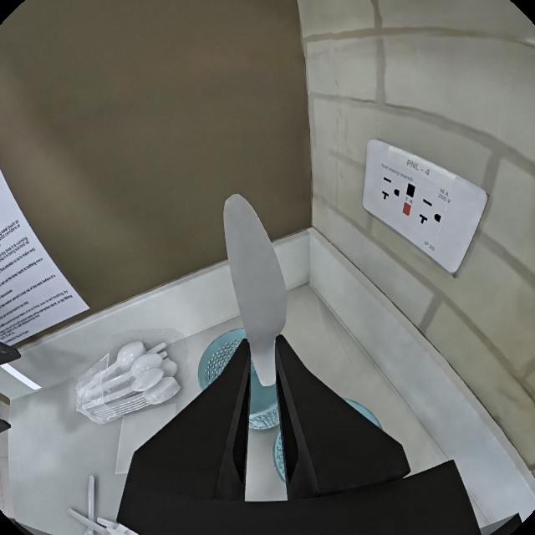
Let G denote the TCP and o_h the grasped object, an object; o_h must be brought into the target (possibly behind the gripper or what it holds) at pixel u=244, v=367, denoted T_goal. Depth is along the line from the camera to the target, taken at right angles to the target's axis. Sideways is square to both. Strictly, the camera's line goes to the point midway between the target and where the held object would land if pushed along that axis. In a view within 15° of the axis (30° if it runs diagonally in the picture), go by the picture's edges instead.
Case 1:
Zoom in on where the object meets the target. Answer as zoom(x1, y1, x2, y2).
zoom(120, 260, 380, 520)
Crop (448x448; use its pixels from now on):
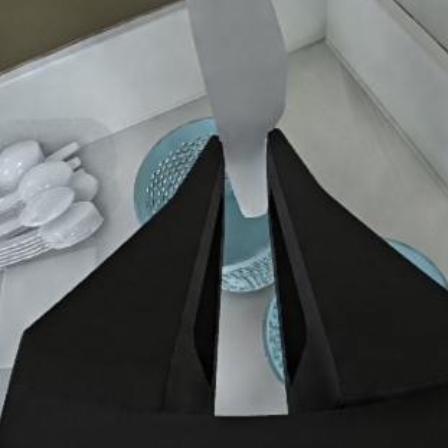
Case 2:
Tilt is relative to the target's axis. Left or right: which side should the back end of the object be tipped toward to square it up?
Left
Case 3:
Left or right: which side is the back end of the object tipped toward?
Right
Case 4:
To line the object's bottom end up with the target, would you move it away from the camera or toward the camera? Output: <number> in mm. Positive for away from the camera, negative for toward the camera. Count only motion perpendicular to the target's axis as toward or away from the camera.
35
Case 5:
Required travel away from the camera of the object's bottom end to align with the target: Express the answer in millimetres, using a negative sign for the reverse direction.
35
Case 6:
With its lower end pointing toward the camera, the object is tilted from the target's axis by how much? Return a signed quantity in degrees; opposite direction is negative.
-8
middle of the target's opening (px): [213, 186]
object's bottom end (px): [255, 214]
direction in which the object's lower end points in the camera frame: [0.03, 0.63, 0.77]
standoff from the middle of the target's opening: 28 mm
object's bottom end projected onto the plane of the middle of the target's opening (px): [261, 232]
